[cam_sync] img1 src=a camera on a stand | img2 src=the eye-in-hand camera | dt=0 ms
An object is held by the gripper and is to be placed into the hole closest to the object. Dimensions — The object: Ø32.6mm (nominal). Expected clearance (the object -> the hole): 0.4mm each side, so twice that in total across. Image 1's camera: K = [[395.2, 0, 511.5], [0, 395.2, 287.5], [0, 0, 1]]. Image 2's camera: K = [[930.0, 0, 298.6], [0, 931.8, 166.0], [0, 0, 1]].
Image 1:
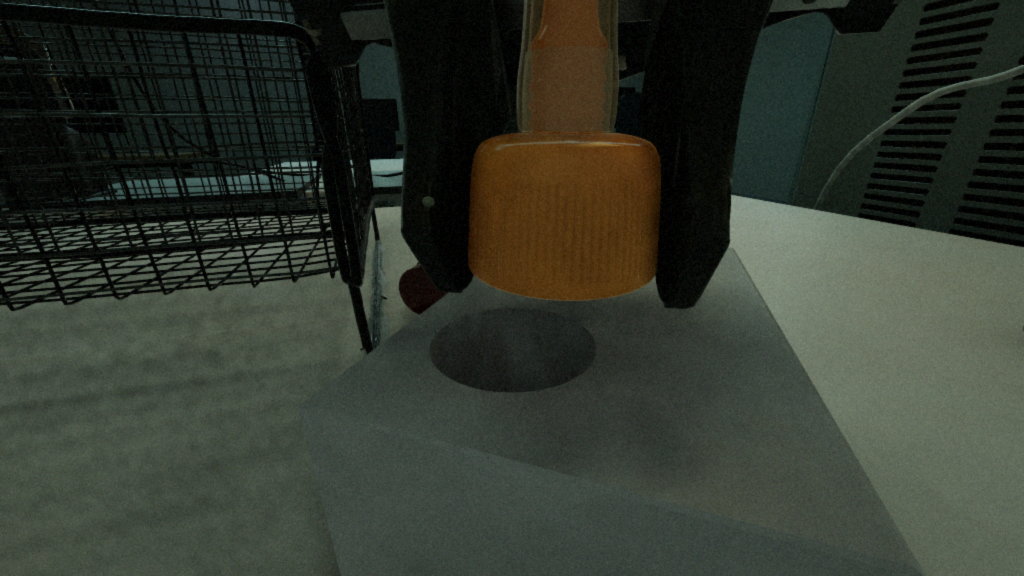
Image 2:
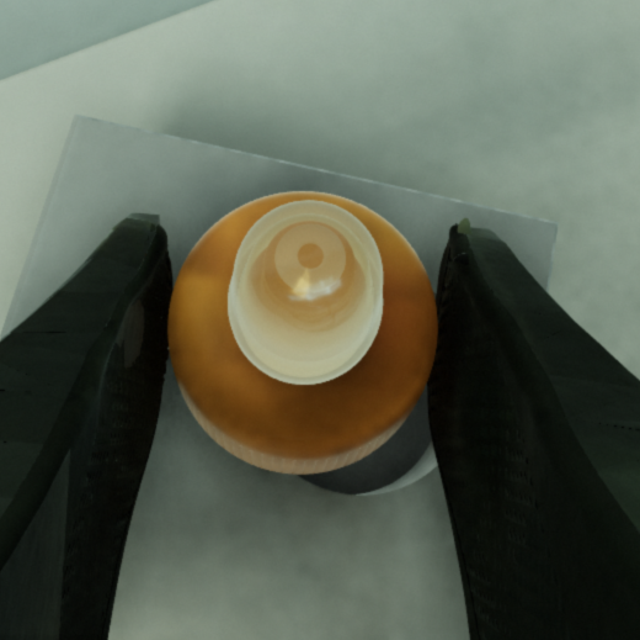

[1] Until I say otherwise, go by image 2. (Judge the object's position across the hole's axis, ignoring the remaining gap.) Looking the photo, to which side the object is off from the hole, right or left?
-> Left
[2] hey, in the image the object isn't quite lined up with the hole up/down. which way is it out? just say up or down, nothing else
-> up
